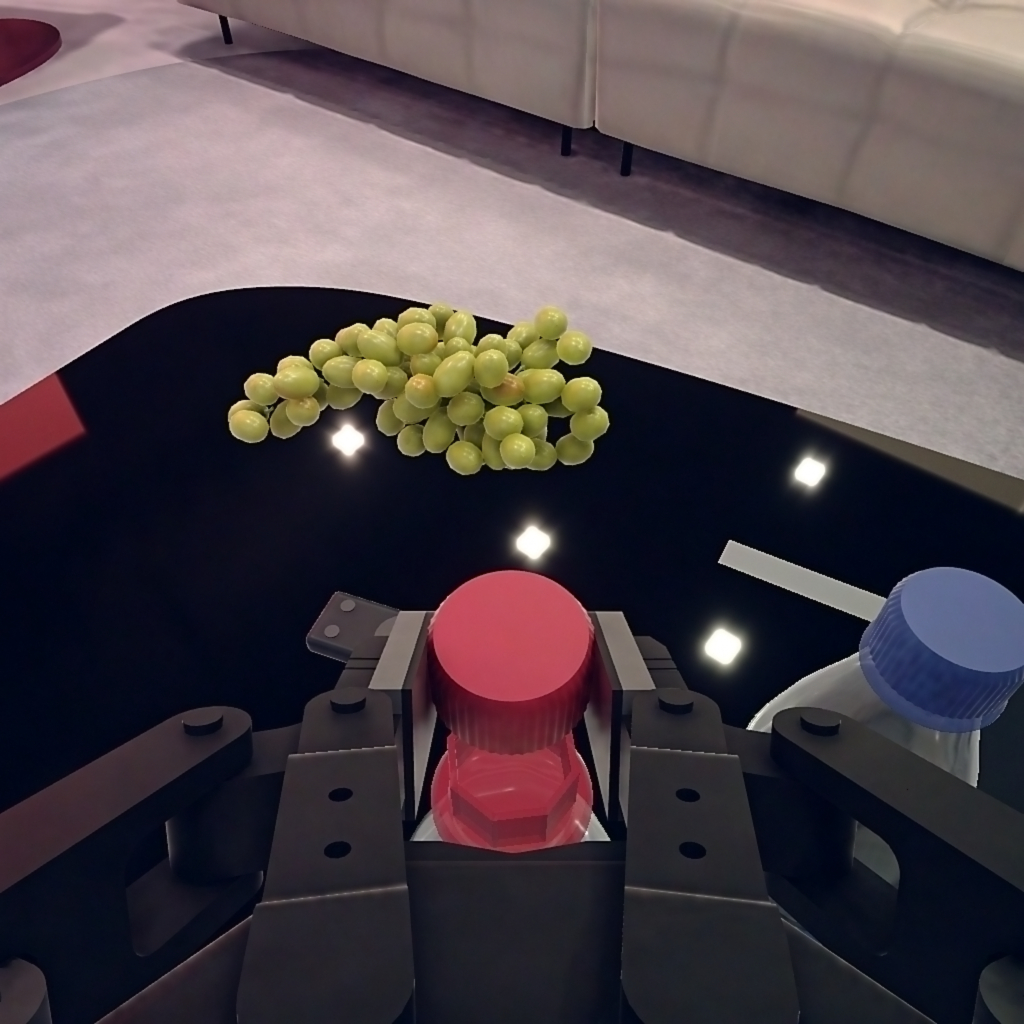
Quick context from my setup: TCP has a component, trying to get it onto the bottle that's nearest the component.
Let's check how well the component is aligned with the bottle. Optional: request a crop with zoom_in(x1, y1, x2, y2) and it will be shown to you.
zoom_in(320, 540, 750, 970)
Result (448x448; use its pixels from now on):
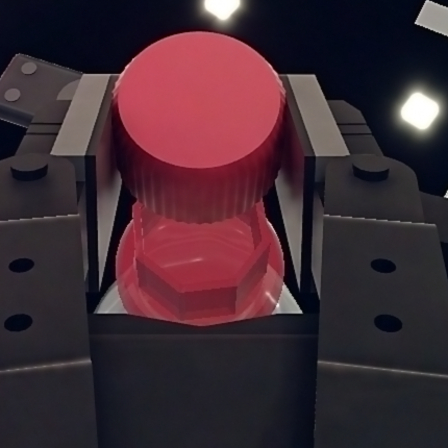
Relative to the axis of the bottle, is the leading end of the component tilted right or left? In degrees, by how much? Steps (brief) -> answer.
Leading end at [198, 145]
10 mm back along its center line: [199, 115]
If it were straight, that would be at [199, 114]
The difference has a component of 0.0 px left
At about 5.81 px/mm, that's 0.0 / 5.81 = 0.0 mm
Its upper end leans asin(0.0 / 10) = 0° that way
Answer: 0 degrees
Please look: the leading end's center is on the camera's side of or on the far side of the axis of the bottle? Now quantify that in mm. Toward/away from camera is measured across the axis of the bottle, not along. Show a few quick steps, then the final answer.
Leading end at [198, 145], bottle at [200, 224]
Gap along the axis ≈ 5.4 mm
Pushed straight on, it lands at [198, 160]
Its miss has a component of 63.2 px away from the camera
Scale that way ≈ 5.04 px/mm
Offset = 63.2 / 5.04 = 12.5 mm
Answer: far side, 12.5 mm
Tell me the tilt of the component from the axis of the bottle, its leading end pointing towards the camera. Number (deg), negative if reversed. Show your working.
Leading end at [198, 145]
10 mm back along its center line: [199, 115]
If it were straight, that would be at [199, 114]
The difference has a component of 0.6 px towards the camera
At about 4.93 px/mm, that's 0.6 / 4.93 = 0.1 mm
Its upper end leans asin(0.1 / 10) = 1° that way, so its leading end points away from the camera
Answer: -1
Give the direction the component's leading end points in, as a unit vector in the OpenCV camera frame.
[0.00, 0.67, 0.74]
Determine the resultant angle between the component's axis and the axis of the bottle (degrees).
1 degree
